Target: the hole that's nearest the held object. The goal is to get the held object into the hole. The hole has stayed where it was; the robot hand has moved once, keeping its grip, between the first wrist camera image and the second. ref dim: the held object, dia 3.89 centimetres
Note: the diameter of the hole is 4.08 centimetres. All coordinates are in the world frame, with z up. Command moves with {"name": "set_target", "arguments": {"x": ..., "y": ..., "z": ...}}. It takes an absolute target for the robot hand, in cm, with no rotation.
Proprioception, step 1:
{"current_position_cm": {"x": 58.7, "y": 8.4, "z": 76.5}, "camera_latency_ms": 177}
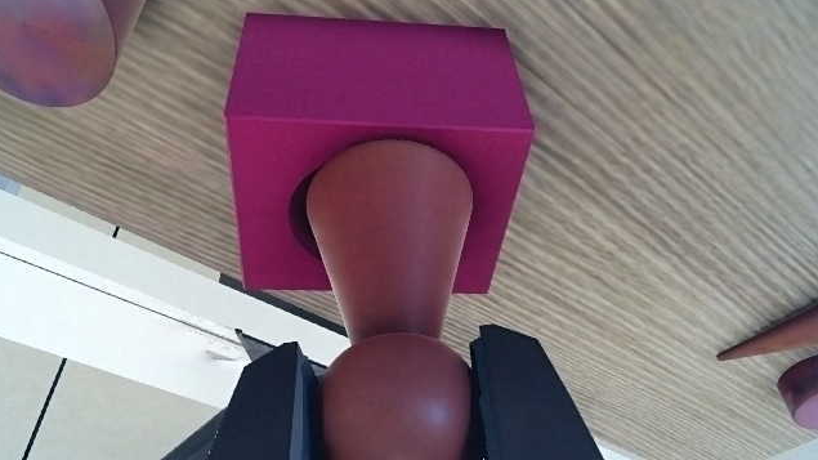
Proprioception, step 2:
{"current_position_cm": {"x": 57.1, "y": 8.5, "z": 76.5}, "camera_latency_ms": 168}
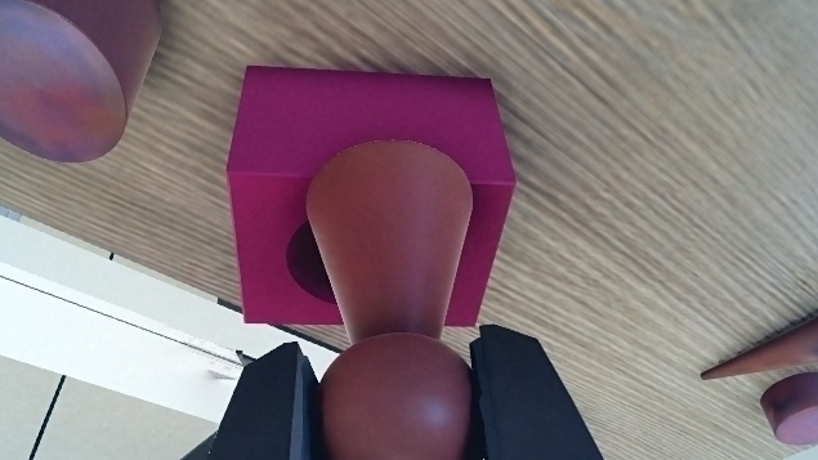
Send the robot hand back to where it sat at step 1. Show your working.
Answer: Now at {"x": 57.1, "y": 8.5, "z": 76.5}
Move by {"x": 1.6, "y": -0.1, "z": 0.0}
x: 57.1 + 1.6 = 58.7
y: 8.5 - 0.1 = 8.4
z: 76.5 + 0.0 = 76.5
Answer: {"name": "set_target", "arguments": {"x": 58.7, "y": 8.4, "z": 76.5}}
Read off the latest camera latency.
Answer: 168 ms
